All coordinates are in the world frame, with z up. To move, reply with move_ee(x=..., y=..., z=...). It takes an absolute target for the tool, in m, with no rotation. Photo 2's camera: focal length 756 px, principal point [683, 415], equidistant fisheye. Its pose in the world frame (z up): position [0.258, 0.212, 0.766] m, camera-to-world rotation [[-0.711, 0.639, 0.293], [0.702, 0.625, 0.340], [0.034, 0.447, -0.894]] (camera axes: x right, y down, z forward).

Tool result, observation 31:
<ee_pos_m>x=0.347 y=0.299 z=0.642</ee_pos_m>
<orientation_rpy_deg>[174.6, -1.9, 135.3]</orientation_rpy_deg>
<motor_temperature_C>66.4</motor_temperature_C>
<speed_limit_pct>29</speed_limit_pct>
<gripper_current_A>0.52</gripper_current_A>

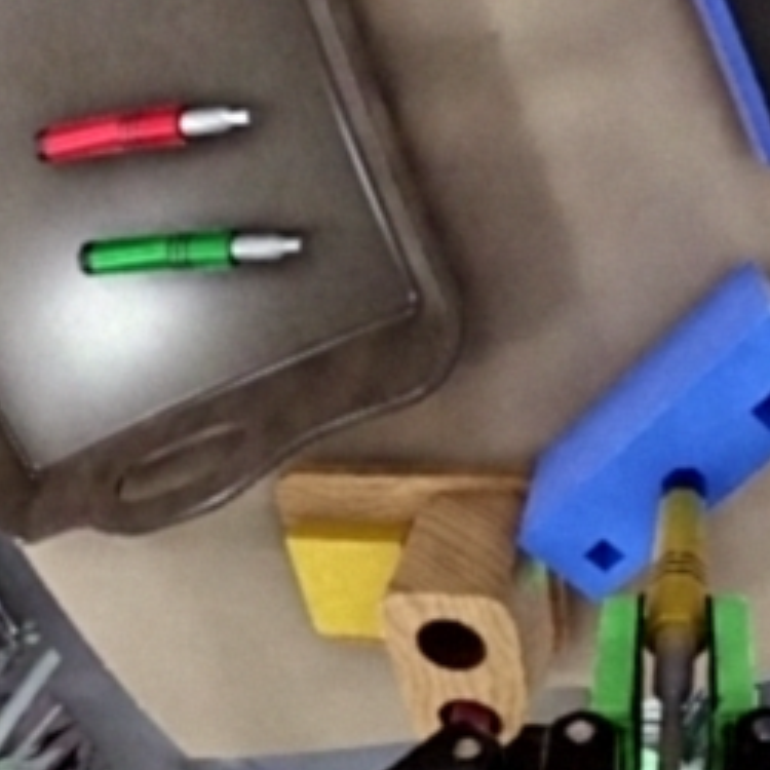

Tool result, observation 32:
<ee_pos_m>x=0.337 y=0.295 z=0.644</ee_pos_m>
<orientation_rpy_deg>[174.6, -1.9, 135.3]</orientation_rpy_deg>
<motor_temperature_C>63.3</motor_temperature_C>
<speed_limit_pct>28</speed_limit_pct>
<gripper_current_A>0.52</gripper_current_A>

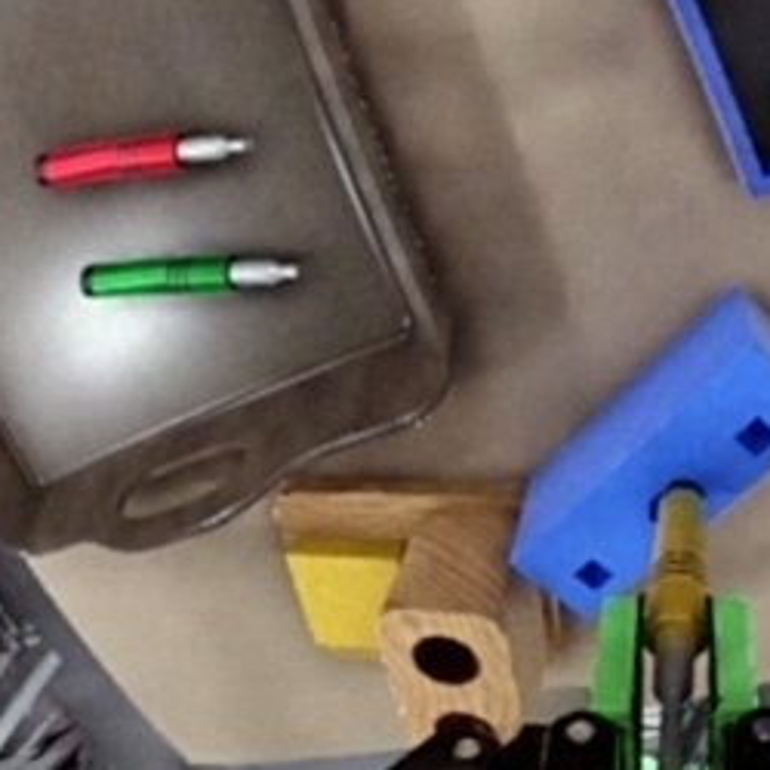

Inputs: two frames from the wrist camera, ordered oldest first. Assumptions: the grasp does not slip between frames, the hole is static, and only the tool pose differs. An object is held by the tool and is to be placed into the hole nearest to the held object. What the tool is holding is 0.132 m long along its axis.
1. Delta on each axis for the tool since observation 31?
x=-0.010 y=-0.004 z=0.002
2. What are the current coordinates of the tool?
x=0.337 y=0.295 z=0.644
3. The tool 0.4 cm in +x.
move_ee(x=0.341, y=0.295, z=0.644)
